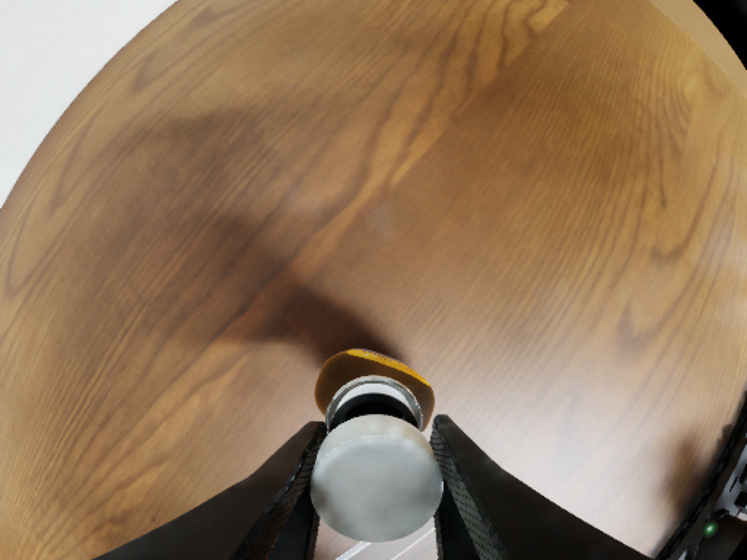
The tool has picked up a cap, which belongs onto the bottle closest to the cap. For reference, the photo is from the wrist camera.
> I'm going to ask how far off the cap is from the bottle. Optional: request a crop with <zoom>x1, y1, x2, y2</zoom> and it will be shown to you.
<zoom>240, 320, 450, 530</zoom>
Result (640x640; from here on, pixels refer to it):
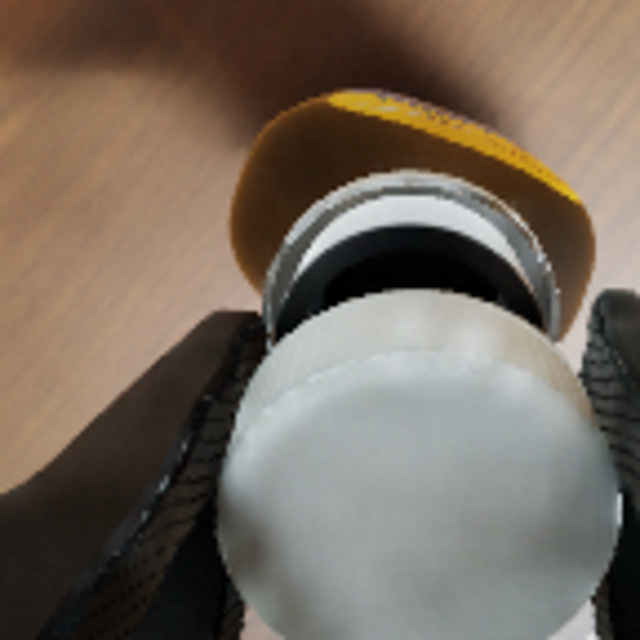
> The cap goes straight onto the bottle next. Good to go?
No. Tilt the cap's rear end 4° nearer to the camera, pivoting on its leading end. Shift the cap 7.2 mm nearer to the camera. Then guide it straight on.
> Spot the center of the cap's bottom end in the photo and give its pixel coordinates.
[415, 455]
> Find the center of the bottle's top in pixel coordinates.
[409, 356]
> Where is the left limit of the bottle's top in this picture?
[269, 351]
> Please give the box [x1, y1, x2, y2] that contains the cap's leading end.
[234, 289, 595, 599]
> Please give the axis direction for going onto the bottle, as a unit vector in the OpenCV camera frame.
[0.01, 0.16, 0.99]
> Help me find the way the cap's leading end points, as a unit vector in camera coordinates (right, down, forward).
[-0.01, 0.09, 1.00]
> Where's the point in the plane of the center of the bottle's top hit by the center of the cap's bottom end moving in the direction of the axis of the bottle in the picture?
[415, 429]
